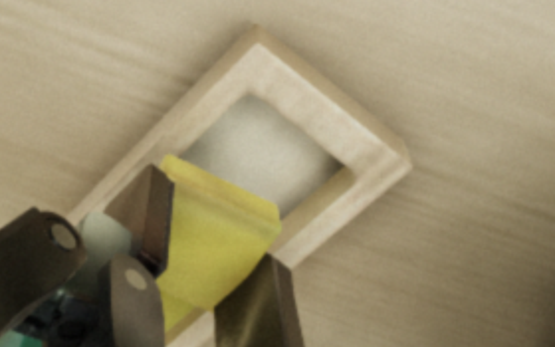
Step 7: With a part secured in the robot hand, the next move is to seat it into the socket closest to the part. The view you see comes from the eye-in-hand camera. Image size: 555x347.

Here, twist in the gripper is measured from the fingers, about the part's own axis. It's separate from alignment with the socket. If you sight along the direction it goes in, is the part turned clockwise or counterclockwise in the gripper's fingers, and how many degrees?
Counterclockwise, 13 degrees
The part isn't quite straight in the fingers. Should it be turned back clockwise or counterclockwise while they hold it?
It should be turned back clockwise, 13 degrees.
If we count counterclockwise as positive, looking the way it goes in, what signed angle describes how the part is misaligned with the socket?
12°
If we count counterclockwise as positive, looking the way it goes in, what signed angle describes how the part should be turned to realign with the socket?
-12°
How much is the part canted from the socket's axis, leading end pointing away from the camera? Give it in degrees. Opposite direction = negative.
0
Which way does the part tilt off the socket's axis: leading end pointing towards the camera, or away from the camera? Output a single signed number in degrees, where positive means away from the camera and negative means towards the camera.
0
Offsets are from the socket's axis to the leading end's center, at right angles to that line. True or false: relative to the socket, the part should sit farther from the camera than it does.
False
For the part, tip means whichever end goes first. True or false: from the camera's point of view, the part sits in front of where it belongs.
False
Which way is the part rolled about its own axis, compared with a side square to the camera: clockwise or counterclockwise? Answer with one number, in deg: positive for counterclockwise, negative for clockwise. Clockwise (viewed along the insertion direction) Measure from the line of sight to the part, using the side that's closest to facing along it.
-29
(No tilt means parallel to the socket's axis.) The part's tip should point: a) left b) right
b
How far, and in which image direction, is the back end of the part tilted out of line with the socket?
3° to the right
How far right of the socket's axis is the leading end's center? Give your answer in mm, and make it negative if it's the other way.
-15.8
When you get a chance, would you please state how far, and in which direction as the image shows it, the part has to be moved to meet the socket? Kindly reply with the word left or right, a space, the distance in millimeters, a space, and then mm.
right 15.8 mm
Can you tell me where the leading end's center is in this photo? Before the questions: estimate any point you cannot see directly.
[193, 223]
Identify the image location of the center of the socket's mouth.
[254, 181]
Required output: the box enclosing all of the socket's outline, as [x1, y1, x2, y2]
[151, 88, 362, 265]
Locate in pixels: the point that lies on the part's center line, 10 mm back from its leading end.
[193, 246]
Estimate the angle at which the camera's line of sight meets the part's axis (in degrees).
36
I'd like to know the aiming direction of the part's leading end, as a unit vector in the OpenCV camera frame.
[0.08, -0.38, 0.92]
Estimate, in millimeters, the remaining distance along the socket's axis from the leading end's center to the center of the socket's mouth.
9.8 mm
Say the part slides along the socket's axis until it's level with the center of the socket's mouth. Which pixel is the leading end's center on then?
[195, 201]
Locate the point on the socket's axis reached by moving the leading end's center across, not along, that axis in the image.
[255, 202]
